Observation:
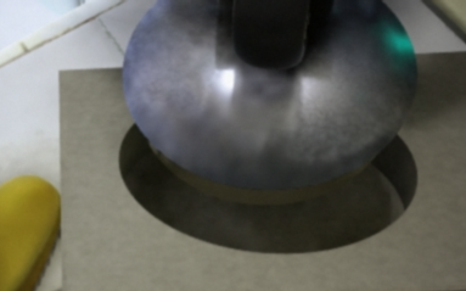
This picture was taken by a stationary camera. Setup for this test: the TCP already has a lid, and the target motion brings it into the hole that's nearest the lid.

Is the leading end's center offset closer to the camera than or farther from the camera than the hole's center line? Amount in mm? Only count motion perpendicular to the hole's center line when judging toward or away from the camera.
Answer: 9.1 mm farther
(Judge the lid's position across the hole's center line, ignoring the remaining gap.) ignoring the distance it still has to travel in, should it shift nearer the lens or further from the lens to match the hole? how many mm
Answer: nearer the lens, 9.1 mm
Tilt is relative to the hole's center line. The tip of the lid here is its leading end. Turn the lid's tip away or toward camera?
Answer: toward
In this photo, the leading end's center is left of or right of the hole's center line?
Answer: Left
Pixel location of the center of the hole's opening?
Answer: (264, 158)
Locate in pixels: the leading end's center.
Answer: (262, 97)
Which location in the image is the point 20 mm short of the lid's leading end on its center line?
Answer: (267, 47)
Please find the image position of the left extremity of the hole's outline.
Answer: (120, 144)
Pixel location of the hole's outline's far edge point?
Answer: (272, 84)
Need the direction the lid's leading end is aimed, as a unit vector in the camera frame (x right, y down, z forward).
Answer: [0.12, 0.47, 0.87]
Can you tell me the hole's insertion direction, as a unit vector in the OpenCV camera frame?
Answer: [0.04, 0.76, 0.65]
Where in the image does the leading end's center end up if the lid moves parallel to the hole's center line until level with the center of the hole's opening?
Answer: (258, 138)
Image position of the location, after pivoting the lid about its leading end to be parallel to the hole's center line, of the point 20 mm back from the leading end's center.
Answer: (270, 28)
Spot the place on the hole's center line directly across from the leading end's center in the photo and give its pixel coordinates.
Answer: (269, 115)
